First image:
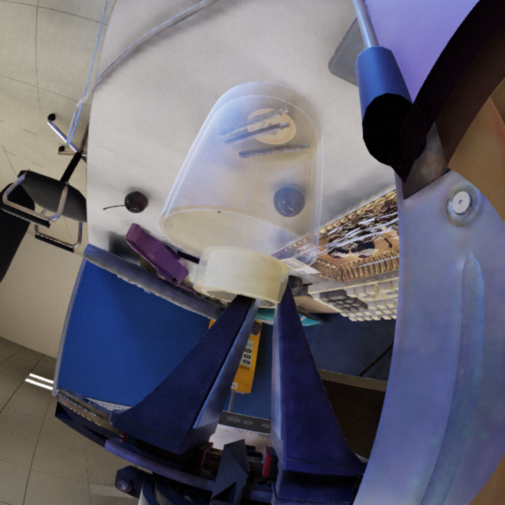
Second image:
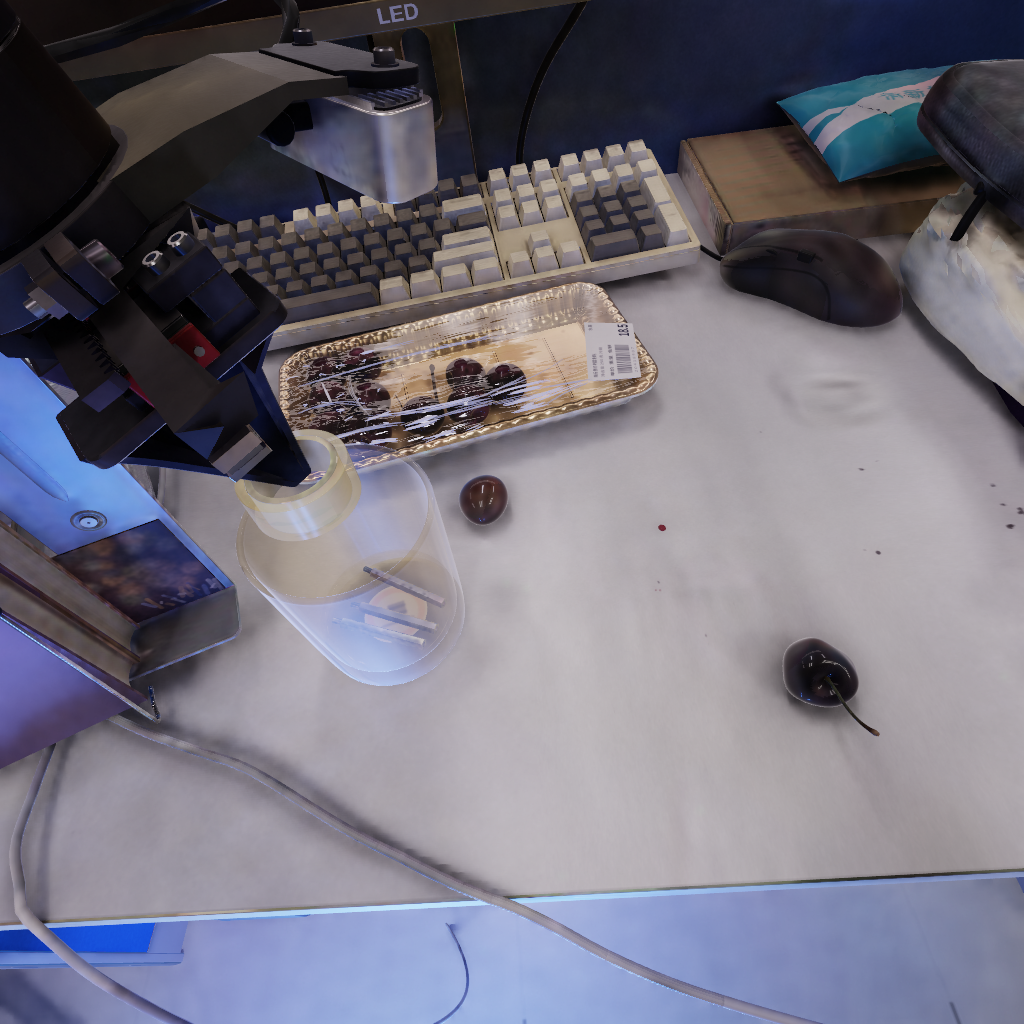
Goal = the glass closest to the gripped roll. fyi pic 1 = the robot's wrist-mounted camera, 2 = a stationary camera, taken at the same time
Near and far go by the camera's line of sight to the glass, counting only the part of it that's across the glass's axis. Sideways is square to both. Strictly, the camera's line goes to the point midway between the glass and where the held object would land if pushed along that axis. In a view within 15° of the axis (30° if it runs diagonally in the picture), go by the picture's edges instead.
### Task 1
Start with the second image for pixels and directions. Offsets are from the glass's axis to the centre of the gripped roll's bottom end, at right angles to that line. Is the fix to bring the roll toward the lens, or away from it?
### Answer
Toward the lens, 6 mm.

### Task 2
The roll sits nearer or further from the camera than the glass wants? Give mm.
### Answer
Further, 6 mm.

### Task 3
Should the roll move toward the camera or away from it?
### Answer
toward

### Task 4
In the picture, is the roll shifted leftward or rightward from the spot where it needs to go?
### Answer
It's shifted leftward.

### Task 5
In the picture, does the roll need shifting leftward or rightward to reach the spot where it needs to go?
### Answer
It needs shifting rightward.
